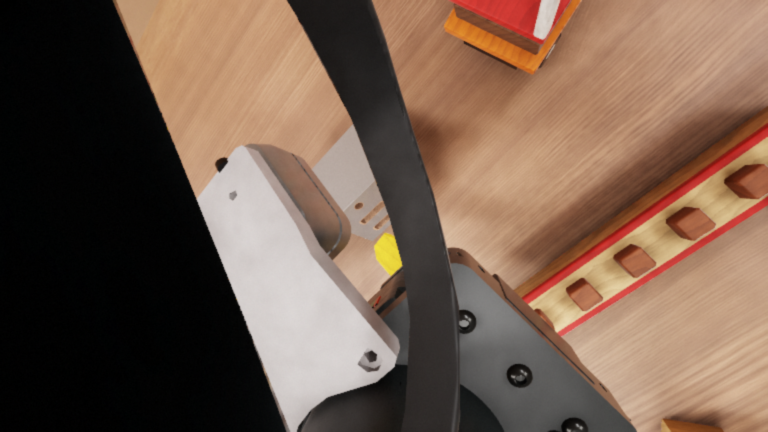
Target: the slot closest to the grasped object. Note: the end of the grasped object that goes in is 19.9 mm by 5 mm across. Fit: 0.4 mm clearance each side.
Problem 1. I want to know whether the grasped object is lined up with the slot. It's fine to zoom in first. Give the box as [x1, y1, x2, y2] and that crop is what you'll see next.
[330, 170, 440, 280]
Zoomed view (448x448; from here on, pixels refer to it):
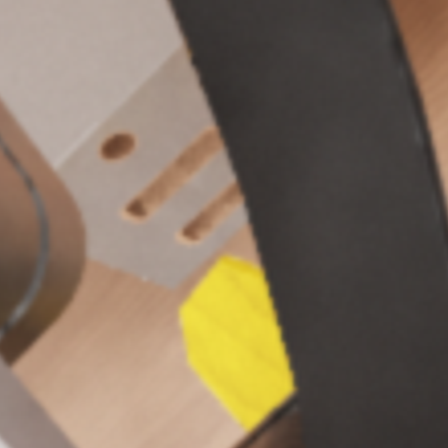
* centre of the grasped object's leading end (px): (207, 282)
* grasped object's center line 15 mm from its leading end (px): (255, 354)
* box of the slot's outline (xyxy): [126, 129, 226, 218]
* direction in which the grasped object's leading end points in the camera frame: [-0.48, -0.67, 0.57]
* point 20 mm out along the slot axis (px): (225, 264)
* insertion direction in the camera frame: [-0.40, -0.70, 0.59]
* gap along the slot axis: 21 mm
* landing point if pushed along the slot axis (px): (156, 186)
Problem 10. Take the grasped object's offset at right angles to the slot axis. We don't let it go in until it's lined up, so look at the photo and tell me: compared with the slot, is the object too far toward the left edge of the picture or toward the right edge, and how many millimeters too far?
Toward the left edge, 4 mm
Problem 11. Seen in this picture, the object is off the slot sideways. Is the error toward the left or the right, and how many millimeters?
Toward the left, 4 mm
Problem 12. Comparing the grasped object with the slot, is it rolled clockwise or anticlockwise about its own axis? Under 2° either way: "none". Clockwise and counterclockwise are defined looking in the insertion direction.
anticlockwise
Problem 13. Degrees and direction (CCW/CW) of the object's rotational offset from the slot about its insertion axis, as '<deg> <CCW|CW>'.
9 CCW
